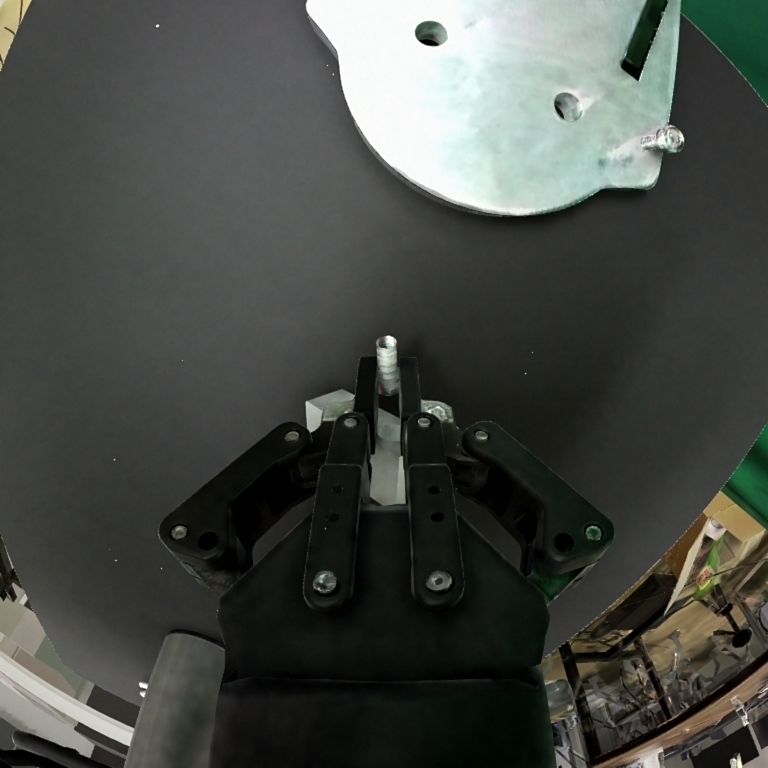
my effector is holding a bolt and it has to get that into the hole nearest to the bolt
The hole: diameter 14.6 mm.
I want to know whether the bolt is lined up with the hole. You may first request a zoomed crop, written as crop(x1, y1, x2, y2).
crop(300, 270, 480, 450)
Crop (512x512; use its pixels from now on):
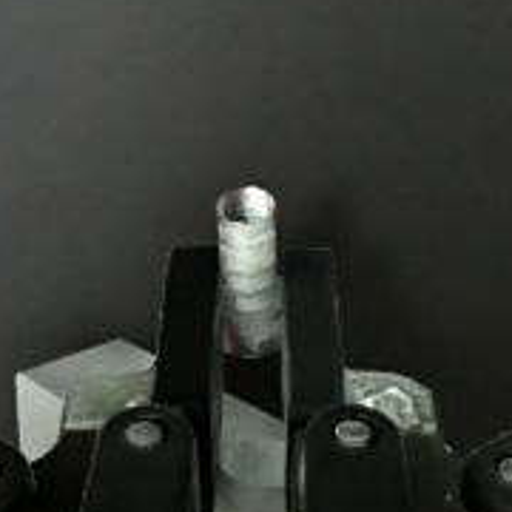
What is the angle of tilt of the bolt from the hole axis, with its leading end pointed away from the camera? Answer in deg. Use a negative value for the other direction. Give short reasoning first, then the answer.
If it were straight, the bolt would be seen about 66° from end-on
It's seen about 45° from end-on
Its back end leans 66 - 45 = 21° closer to the camera, so its leading end points farther from the camera
=> 21
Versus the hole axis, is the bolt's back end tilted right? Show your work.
Leading end at (251, 331)
20 mm back along its center line: (246, 229)
If it were straight, that would be at (256, 205)
The difference has a component of 8.3 px left
At about 7.03 px/mm, that's 8.3 / 7.03 = 1.2 mm
Its back end leans asin(1.2 / 20) = 3° that way, so its leading end points right
=> No
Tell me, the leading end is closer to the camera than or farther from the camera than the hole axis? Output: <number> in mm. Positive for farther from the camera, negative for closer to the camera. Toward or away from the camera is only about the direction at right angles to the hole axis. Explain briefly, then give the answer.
Leading end at (251, 331), hole at (266, 462)
Gap along the axis ≈ 21.7 mm
Pushed straight in, it lands at (245, 454)
Its miss has a component of 6.6 px farther from the camera
Scale that way ≈ 3.2 px/mm
Offset = 6.6 / 3.2 = 2.1 mm
=> 2.1
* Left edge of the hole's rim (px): (219, 459)
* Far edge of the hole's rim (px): (266, 439)
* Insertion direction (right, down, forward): [-0.04, 0.91, 0.41]
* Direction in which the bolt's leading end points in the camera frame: [0.04, 0.72, 0.70]
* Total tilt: 21 degrees
